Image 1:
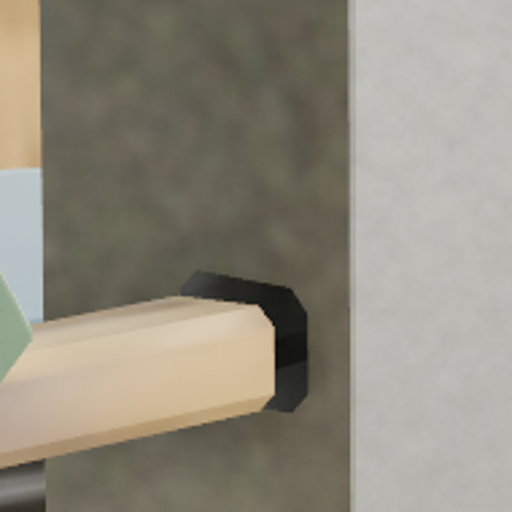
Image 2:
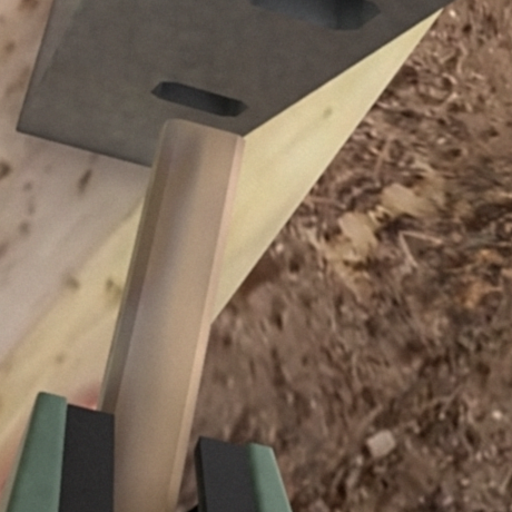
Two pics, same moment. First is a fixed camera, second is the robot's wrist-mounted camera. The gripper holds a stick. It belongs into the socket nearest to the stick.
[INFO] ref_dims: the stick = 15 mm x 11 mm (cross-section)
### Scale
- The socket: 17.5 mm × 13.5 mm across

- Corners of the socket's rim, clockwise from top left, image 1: [179, 266], [307, 291], [308, 417], [180, 390]

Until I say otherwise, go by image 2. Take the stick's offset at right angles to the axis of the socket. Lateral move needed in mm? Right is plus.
-2.1 mm

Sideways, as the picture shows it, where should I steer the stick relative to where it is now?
Further left
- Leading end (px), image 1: [218, 353]
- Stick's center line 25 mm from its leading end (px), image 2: [174, 270]
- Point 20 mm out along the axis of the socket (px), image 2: [176, 204]
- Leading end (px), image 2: [202, 135]
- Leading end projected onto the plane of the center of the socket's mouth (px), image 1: [258, 341]
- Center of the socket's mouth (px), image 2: [199, 99]
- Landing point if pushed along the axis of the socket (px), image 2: [209, 102]

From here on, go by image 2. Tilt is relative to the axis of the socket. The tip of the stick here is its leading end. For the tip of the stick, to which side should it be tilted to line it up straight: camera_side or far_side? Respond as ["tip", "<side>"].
["tip", "camera_side"]

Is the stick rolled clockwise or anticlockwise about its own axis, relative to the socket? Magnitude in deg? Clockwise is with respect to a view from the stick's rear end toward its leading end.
3 deg anticlockwise

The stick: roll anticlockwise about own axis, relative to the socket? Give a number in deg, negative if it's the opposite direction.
3
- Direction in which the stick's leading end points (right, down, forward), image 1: [0.66, -0.10, 0.75]
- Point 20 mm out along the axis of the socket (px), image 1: [118, 379]
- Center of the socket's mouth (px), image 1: [243, 341]
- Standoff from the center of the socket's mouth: 6.4 mm
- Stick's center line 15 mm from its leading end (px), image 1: [123, 373]
